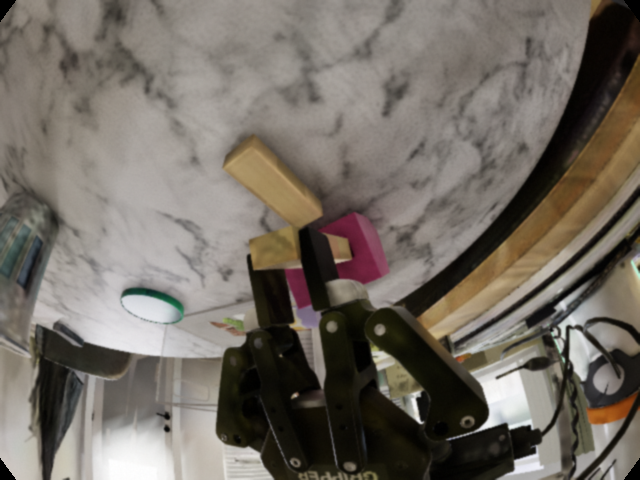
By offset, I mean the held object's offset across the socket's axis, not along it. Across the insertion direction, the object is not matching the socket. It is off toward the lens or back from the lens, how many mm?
Toward the lens, 2 mm.

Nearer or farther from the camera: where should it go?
farther

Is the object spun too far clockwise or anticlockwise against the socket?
clockwise

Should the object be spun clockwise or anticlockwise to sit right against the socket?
anticlockwise

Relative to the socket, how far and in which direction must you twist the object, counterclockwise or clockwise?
Twist it 10° counterclockwise.

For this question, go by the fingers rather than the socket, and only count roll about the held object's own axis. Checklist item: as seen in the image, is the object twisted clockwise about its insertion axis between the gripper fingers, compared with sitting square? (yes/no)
Yes

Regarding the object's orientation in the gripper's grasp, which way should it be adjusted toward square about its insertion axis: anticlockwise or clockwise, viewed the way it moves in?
Anticlockwise

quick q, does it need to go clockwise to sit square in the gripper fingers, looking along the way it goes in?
no

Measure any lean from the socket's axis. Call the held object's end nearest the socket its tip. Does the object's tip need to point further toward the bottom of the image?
No

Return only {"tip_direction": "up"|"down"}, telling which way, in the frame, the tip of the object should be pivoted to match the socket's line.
{"tip_direction": "up"}
